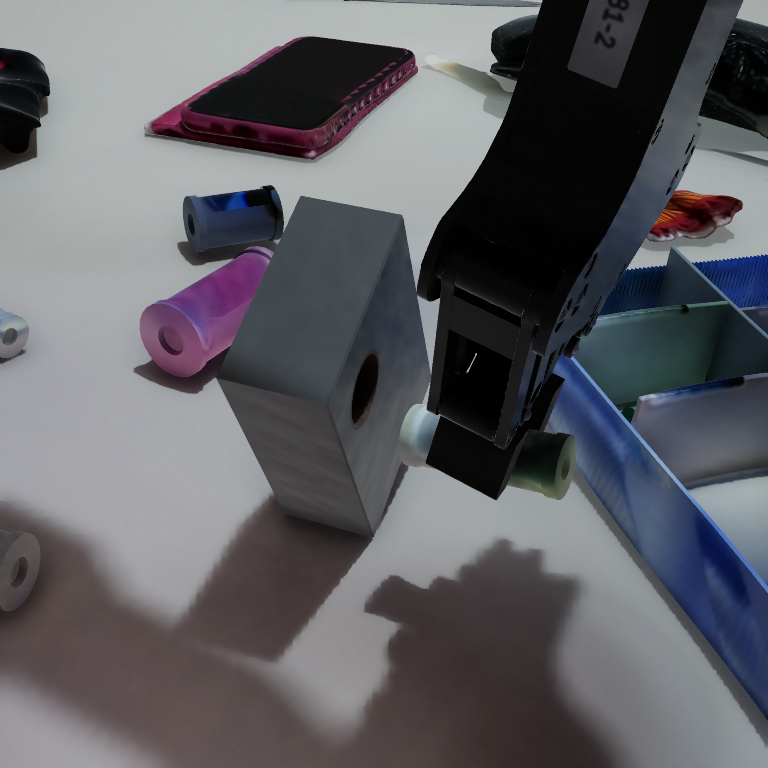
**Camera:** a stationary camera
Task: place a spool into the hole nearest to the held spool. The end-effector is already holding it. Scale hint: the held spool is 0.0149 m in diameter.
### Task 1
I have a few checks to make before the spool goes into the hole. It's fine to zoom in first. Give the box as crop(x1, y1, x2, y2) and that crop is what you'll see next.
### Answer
crop(300, 270, 650, 620)
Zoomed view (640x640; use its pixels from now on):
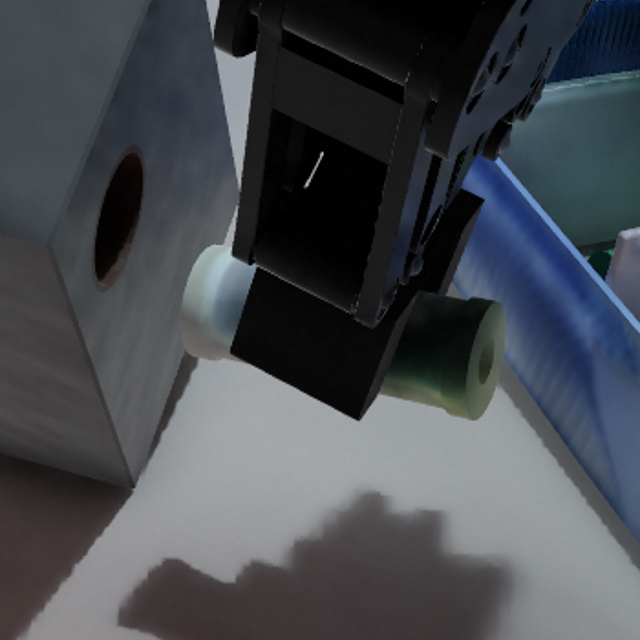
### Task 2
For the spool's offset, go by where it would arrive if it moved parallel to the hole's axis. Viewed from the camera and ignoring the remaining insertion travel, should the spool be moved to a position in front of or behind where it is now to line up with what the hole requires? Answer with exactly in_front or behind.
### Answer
in_front
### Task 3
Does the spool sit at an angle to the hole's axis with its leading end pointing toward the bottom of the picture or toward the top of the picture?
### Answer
down
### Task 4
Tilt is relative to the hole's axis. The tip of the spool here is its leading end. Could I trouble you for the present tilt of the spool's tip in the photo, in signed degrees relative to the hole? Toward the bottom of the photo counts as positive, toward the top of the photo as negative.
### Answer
+2°
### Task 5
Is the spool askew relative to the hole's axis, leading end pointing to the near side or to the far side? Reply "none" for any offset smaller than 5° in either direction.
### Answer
far side
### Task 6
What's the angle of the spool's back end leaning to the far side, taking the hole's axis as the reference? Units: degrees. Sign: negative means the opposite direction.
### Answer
-10
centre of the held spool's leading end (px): [206, 300]
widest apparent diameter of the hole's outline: 136 px
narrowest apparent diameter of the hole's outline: 38 px
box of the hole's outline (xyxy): [94, 152, 142, 284]
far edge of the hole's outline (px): [137, 224]
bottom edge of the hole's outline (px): [103, 285]
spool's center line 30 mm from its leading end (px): [421, 347]
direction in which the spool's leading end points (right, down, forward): [-0.89, -0.17, 0.43]
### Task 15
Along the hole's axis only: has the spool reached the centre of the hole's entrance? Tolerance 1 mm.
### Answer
no
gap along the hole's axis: 11.7 mm
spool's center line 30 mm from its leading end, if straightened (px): [429, 355]
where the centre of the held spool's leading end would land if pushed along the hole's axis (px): [122, 280]
